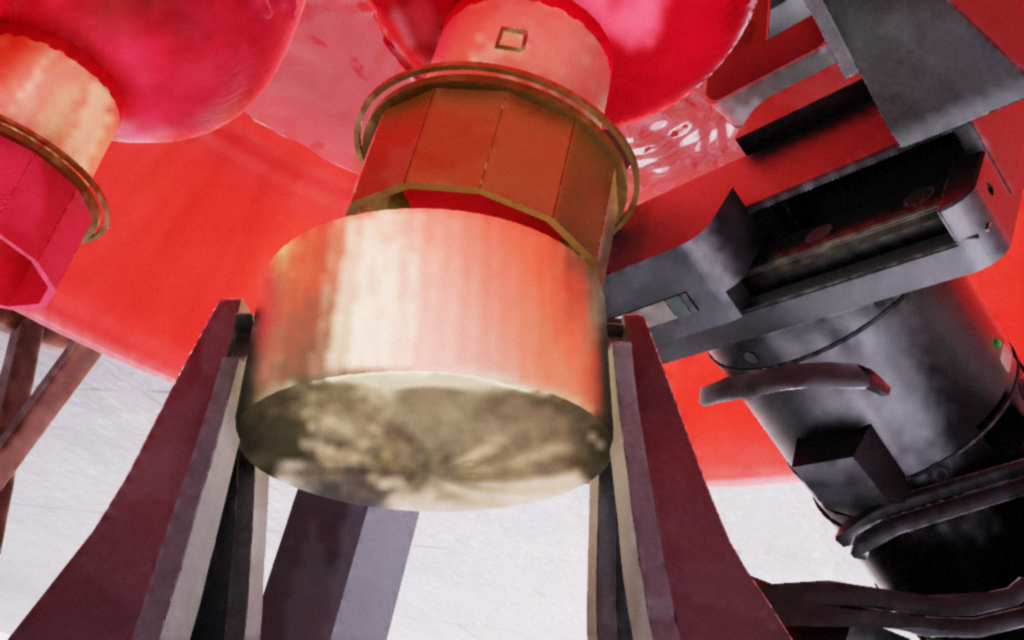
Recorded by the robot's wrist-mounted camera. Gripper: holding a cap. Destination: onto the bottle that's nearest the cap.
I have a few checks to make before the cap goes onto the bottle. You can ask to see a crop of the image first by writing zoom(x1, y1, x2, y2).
zoom(210, 40, 790, 620)
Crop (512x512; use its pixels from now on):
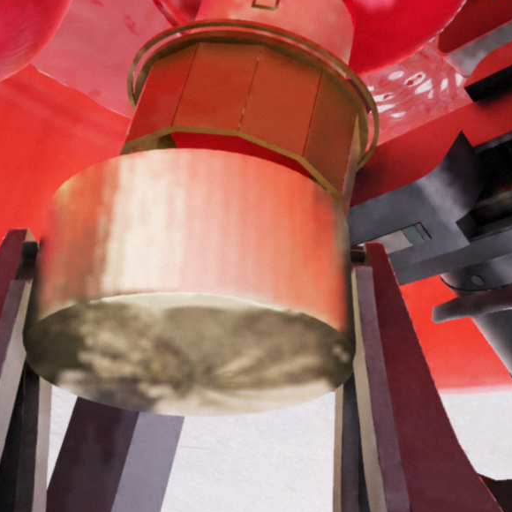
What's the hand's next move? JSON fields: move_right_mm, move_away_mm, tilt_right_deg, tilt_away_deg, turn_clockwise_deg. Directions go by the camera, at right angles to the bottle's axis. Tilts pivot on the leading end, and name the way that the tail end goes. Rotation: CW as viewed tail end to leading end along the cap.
{"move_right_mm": 3.3, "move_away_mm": 8.9, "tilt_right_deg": -11, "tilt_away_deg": 1, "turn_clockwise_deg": 0}
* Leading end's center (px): (198, 234)
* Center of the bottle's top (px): (228, 202)
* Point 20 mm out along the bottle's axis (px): (201, 303)
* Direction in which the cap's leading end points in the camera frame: [0.01, -0.87, 0.49]
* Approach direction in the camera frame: [0.20, -0.85, 0.49]
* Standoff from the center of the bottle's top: 13 mm
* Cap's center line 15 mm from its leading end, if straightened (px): (174, 319)
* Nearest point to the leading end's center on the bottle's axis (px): (211, 264)
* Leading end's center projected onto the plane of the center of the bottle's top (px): (216, 170)
